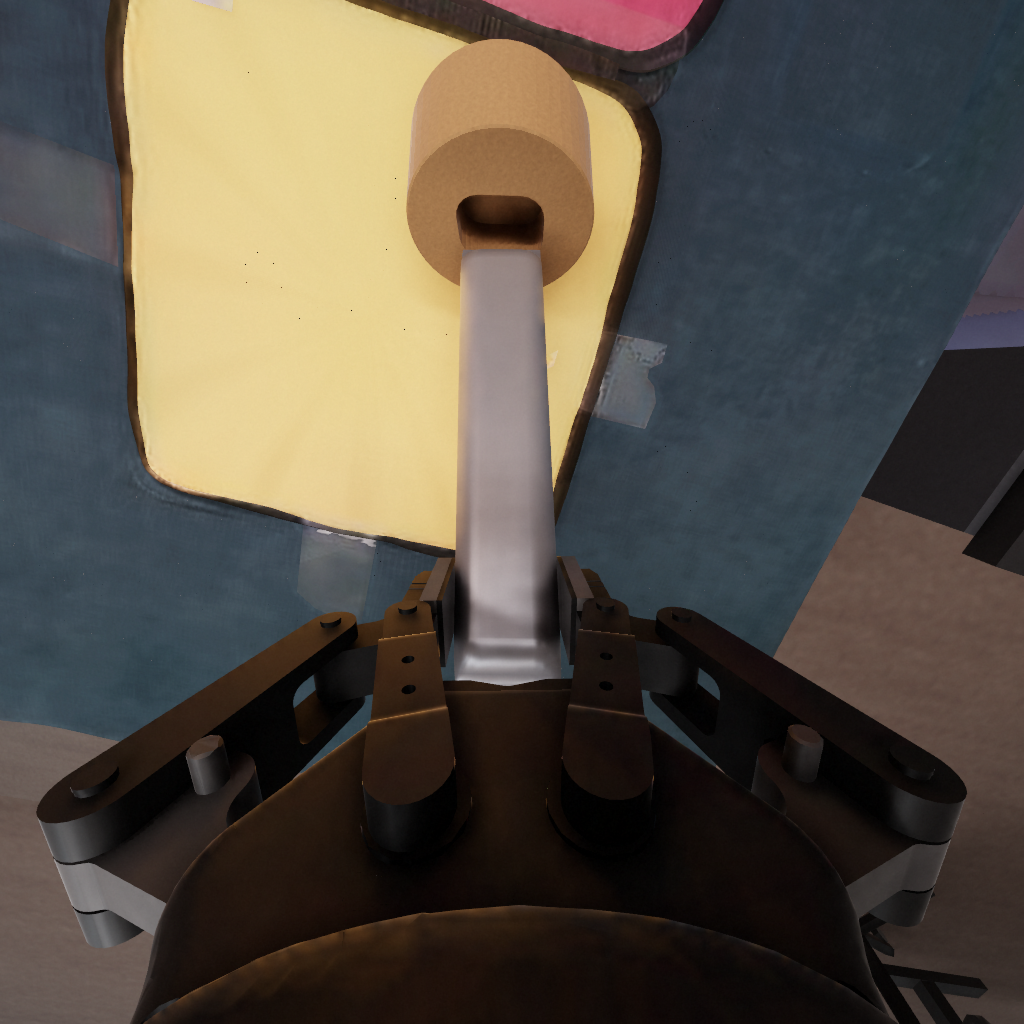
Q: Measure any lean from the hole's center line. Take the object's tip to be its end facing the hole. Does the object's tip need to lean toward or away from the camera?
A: It needs to lean toward the camera.
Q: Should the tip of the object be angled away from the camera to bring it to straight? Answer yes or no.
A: no
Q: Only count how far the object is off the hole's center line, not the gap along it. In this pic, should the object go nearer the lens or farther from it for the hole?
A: Nearer
